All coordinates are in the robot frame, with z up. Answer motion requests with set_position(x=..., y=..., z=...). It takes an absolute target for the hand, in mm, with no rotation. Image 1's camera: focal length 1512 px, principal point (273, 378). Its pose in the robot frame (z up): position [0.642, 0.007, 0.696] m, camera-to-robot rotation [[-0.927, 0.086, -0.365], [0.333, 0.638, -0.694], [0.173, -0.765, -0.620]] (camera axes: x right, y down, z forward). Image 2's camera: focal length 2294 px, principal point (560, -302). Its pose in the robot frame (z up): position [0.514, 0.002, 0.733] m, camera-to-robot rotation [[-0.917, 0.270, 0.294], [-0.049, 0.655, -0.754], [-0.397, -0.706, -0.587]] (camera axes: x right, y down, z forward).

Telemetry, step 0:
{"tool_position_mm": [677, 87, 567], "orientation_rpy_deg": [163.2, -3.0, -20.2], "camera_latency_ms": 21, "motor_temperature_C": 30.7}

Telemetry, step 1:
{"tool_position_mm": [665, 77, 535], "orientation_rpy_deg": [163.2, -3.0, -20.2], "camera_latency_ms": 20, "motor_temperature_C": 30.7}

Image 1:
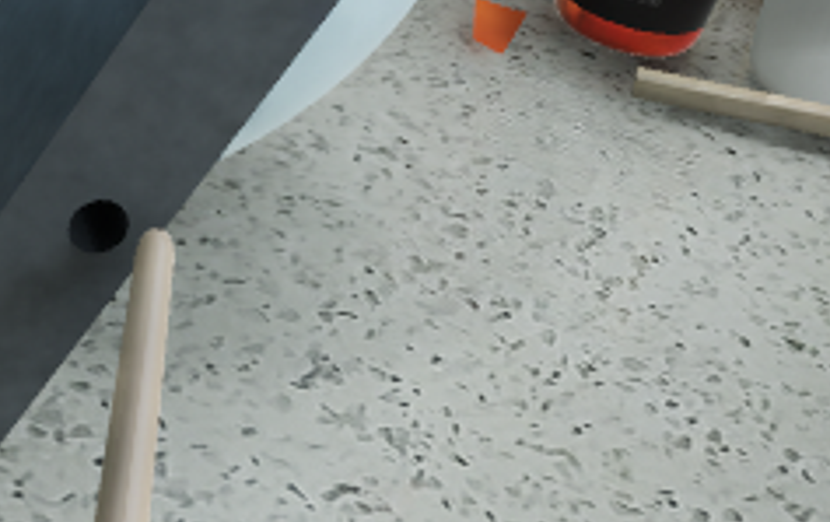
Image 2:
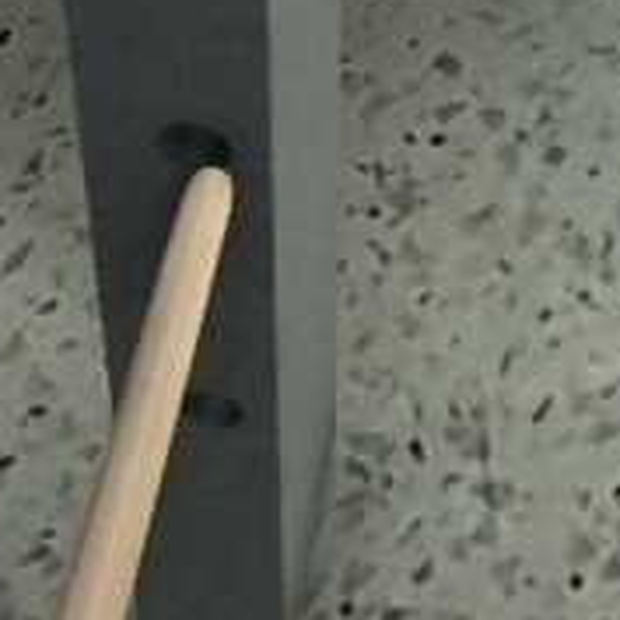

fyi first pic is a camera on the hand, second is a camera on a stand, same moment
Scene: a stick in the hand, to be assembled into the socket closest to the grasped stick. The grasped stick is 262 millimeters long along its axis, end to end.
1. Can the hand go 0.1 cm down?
set_position(x=665, y=77, z=534)
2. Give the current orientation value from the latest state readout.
[163.2, -3.0, -20.2]
